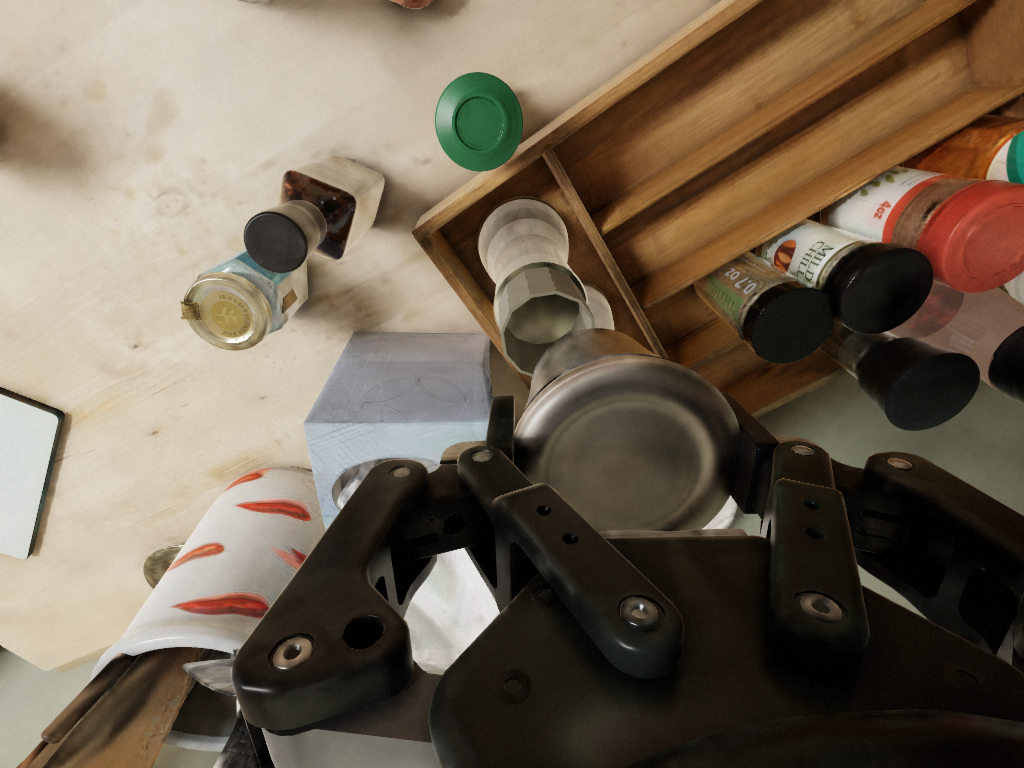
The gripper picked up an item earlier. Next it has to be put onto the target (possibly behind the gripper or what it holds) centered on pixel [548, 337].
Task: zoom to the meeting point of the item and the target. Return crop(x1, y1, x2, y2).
crop(400, 200, 750, 550)
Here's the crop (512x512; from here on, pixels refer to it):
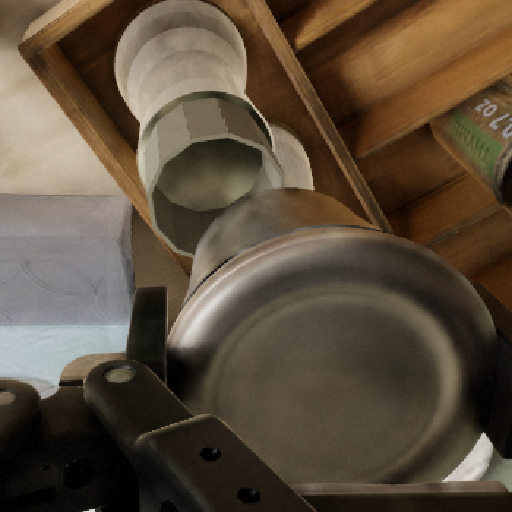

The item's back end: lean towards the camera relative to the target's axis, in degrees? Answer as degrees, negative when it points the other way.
8

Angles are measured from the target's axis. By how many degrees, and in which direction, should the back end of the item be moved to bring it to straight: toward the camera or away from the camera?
8°, away from the camera

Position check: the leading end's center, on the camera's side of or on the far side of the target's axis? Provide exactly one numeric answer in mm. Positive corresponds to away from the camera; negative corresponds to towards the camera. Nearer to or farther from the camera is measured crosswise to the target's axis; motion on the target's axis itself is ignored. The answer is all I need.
10.1

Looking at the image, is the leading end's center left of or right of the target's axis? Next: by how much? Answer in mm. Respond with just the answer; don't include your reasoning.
right, 11.0 mm

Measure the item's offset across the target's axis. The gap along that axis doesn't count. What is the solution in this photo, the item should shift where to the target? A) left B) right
A

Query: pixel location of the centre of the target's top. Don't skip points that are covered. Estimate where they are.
(217, 201)

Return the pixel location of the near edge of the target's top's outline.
(195, 137)

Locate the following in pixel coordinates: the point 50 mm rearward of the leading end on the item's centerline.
(319, 367)

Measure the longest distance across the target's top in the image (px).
140 px

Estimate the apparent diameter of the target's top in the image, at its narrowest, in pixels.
126 px

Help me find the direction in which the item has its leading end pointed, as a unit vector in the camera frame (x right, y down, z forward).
[0.00, -0.37, 0.93]

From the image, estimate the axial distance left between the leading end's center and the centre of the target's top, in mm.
35.2 mm

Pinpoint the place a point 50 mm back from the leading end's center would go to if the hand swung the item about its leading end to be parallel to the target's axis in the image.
(328, 395)

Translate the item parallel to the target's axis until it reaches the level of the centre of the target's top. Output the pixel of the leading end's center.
(260, 217)
